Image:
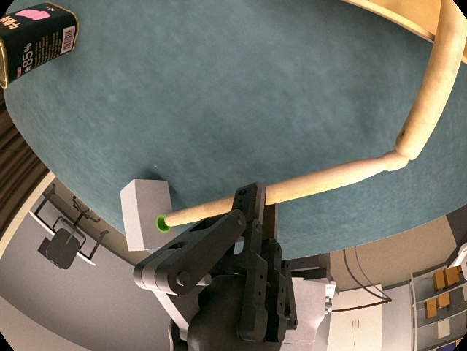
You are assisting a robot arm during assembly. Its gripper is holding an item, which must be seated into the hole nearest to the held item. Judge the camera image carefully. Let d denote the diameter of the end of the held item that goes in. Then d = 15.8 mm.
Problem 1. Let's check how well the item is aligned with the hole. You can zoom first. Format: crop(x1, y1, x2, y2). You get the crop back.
crop(130, 170, 230, 270)
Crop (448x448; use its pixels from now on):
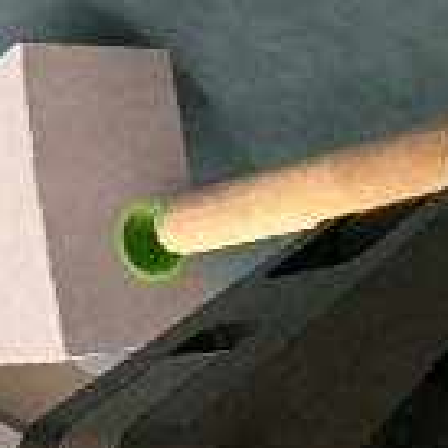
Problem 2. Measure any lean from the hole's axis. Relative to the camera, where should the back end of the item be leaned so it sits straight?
Toward the camera
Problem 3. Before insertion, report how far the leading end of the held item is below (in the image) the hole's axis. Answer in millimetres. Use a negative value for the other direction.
-2.0
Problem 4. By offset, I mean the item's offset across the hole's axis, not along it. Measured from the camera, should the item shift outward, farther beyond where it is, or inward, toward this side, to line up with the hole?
Inward
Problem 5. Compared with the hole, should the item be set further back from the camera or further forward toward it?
Further forward
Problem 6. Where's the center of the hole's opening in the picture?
x=152, y=240
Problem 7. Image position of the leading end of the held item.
x=172, y=226
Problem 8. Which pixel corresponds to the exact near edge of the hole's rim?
x=123, y=248
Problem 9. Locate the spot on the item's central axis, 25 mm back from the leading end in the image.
x=231, y=214
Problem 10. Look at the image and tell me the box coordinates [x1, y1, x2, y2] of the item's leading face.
[151, 200, 193, 252]
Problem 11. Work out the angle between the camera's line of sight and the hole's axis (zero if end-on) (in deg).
31
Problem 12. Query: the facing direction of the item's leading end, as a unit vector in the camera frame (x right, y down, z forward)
[-0.81, 0.28, 0.52]
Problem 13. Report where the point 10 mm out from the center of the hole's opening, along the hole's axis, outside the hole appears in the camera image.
x=171, y=234
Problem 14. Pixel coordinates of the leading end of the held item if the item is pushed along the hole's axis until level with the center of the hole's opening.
x=167, y=227
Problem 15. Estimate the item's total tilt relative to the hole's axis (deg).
5
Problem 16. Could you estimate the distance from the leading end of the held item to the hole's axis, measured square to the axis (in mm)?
6.1
